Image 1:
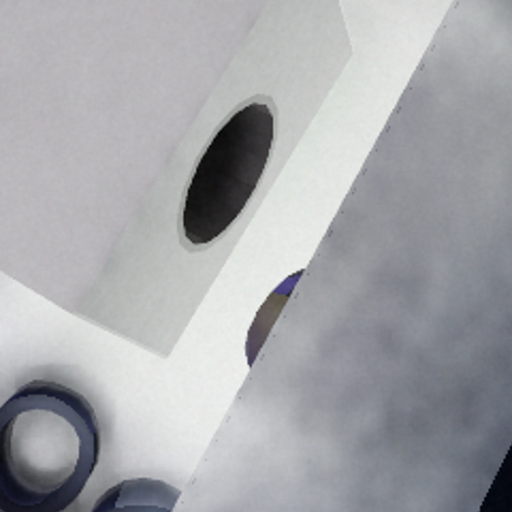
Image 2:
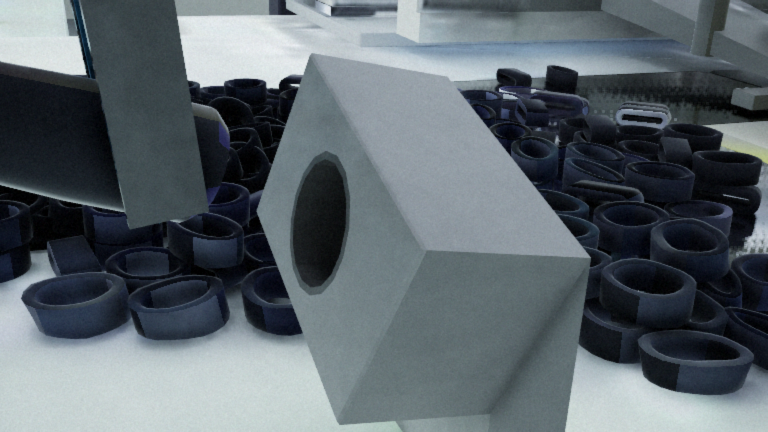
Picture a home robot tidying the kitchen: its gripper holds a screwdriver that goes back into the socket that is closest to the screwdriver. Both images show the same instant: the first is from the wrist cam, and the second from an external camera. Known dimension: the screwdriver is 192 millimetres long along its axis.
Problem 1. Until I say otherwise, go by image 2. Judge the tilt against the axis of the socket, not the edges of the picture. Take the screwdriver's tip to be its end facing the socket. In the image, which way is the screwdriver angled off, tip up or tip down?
Tip down
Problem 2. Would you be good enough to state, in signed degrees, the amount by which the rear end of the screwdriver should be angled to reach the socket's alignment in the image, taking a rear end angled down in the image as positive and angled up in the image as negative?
+7.0°
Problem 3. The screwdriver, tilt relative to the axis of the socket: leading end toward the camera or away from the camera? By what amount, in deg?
Away, 1.9 degrees
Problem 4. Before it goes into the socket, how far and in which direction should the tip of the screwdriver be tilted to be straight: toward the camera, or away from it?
1.9° toward the camera
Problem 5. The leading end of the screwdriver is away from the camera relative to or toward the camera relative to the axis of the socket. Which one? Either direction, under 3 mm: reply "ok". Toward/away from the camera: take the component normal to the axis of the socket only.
Away
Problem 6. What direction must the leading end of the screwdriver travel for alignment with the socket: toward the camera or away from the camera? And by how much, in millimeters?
Toward, 14 mm
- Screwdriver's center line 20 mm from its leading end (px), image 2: x=129, y=148
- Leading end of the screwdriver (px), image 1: x=279, y=316
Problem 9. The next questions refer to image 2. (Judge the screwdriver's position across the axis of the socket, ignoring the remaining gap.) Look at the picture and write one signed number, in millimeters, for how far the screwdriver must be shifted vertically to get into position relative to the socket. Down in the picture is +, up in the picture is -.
+11 mm
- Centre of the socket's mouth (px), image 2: x=317, y=223
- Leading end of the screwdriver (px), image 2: x=213, y=167
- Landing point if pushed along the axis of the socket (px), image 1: x=177, y=257
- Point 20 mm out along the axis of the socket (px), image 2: x=236, y=218
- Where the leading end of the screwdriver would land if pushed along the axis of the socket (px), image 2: x=298, y=175
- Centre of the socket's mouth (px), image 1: x=230, y=175
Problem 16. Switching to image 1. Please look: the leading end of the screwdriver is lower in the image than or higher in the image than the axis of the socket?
Lower
